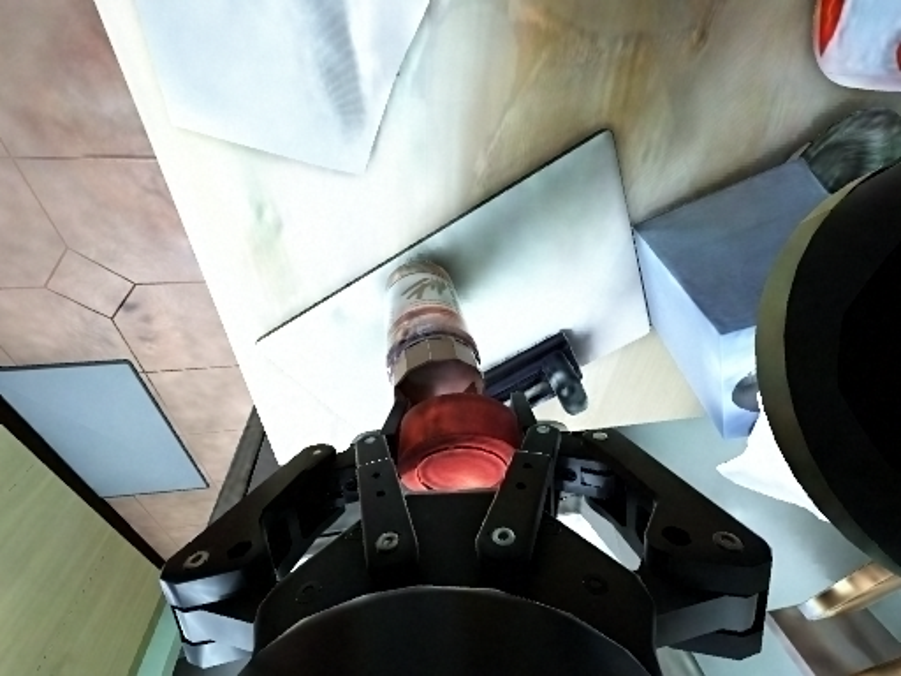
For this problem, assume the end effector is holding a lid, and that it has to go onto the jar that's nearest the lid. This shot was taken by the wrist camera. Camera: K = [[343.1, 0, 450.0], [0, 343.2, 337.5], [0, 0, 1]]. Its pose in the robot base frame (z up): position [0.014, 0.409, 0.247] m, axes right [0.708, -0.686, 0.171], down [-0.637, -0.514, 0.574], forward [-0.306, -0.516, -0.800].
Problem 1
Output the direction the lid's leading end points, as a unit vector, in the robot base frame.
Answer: [0.16, -0.07, -0.98]

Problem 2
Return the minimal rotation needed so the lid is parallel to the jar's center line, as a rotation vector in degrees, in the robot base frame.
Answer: [4, 9, 0]

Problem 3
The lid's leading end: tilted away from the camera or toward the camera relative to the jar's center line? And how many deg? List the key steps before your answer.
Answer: If it were straight, the lid would be seen about 52° from end-on
It's seen about 54° from end-on
Its tail end leans 54 - 52 = 2° away from the camera, so its leading end points toward the camera
So: toward, 2 degrees

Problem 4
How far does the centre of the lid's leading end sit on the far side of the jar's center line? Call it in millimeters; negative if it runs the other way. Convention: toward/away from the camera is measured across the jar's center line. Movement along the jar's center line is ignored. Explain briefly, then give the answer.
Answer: Leading end at (459, 432), jar at (440, 394)
Gap along the axis ≈ 23.6 mm
Pushed straight on, it lands at (451, 396)
Its miss has a component of 3.8 px away from the camera
Scale that way ≈ 1.37 px/mm
Offset = 3.8 / 1.37 = 2.8 mm
So: +2.8

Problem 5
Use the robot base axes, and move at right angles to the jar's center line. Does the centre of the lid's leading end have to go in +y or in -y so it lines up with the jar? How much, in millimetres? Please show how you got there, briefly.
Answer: Move right ≈ -5.3 mm, along [0.81, -0.58, 0.00]
Move away from the camera ≈ -2.8 mm, along [-0.58, -0.81, 0.00]
y: -5.3 × -0.58 + -2.8 × -0.81 = 5.3 mm
So: +y, 5.3 mm

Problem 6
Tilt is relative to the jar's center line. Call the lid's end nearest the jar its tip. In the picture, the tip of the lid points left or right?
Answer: right

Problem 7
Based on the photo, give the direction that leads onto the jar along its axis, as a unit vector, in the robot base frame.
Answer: [0.00, 0.00, -1.00]

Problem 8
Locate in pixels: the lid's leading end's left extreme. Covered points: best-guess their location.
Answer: (401, 437)

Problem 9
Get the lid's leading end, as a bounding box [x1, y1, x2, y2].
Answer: [399, 392, 519, 465]

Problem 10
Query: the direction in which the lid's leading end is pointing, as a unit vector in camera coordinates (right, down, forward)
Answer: [-0.01, -0.63, 0.78]

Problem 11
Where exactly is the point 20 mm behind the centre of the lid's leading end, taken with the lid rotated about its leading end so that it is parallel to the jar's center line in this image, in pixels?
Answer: (469, 470)
